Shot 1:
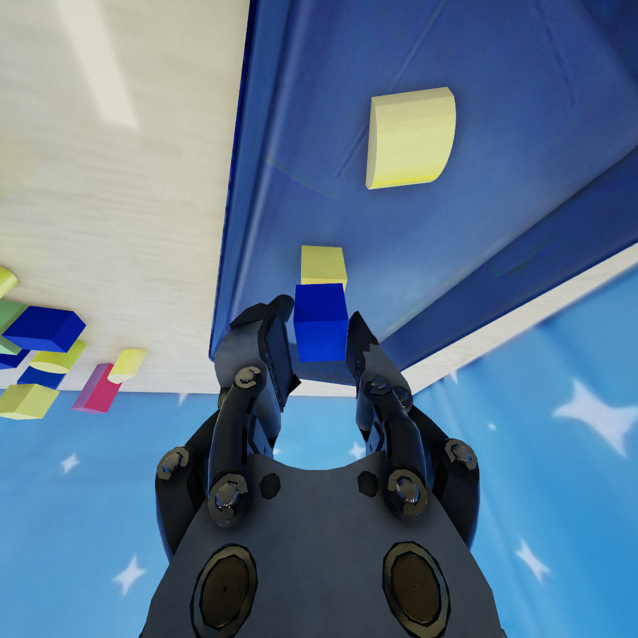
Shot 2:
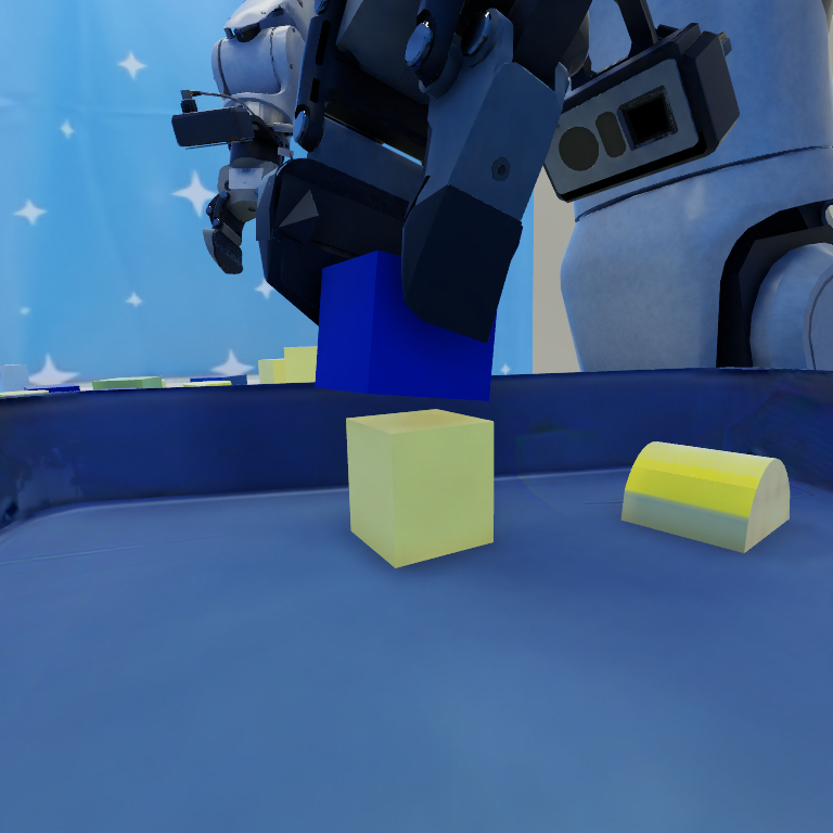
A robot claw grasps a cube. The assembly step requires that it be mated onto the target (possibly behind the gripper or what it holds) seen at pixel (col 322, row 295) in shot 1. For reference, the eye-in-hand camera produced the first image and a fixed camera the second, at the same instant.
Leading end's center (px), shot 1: [319, 306]
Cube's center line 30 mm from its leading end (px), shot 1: [321, 343]
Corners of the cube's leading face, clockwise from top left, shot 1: [295, 284], [342, 282], [339, 323], [301, 325]
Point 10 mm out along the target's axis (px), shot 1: [323, 307]
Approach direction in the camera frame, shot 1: [-0.04, -0.80, 0.59]
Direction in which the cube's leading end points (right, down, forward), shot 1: [-0.03, -0.72, 0.69]
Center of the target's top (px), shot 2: [416, 419]
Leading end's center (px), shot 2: [401, 394]
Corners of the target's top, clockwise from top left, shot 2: [344, 418], [436, 409], [494, 420], [390, 433]
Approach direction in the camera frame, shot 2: [0.02, 0.99, 0.15]
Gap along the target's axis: 0.66 cm
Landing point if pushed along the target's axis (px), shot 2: [402, 419]
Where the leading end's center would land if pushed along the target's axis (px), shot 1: [319, 298]
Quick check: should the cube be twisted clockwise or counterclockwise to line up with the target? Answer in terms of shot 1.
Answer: clockwise
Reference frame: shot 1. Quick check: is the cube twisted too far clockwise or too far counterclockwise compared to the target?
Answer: counterclockwise
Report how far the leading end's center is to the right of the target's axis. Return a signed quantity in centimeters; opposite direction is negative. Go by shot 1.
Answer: -0.22
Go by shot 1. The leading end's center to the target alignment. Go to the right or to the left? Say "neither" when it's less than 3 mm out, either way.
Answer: neither
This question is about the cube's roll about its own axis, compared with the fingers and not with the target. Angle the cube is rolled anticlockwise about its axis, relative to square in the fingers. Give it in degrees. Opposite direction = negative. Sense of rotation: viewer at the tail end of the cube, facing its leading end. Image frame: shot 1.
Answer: 0
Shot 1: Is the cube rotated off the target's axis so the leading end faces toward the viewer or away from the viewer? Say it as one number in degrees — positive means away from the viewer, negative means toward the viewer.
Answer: 8
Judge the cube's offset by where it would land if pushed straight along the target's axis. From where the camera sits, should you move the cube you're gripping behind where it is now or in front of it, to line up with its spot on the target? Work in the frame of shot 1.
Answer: In front
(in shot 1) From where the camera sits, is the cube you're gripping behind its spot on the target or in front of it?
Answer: Behind
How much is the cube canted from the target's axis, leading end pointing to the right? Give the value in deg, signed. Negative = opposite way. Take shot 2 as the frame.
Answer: -6
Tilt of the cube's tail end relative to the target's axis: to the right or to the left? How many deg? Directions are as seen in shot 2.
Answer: Right, 6 degrees
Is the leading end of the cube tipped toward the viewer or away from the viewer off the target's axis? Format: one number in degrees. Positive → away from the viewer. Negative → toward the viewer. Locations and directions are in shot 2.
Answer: -5
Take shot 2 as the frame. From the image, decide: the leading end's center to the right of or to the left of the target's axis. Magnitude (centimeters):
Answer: Left, 0.37 cm
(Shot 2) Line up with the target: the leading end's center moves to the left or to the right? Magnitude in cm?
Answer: Right, 0.37 cm
